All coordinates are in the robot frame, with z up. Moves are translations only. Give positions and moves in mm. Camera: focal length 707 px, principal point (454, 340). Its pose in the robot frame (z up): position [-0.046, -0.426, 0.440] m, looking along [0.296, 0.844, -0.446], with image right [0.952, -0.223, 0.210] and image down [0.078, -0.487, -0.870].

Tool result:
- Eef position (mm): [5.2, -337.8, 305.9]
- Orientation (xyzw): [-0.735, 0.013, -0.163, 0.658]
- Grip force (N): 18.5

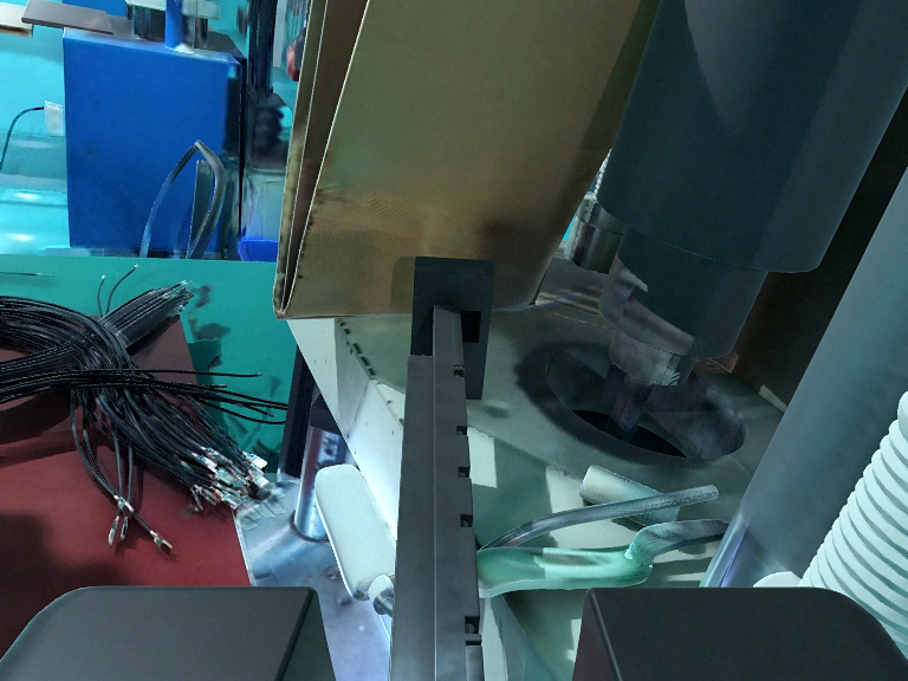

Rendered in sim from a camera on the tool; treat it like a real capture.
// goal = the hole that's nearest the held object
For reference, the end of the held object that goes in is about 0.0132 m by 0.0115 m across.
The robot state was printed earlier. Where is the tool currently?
[5.2, -337.8, 305.9]
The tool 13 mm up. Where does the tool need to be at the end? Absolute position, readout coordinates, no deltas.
[5.2, -337.8, 318.9]
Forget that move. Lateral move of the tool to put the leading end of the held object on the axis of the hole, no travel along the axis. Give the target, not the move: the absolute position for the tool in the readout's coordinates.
[14.6, -339.8, 301.2]
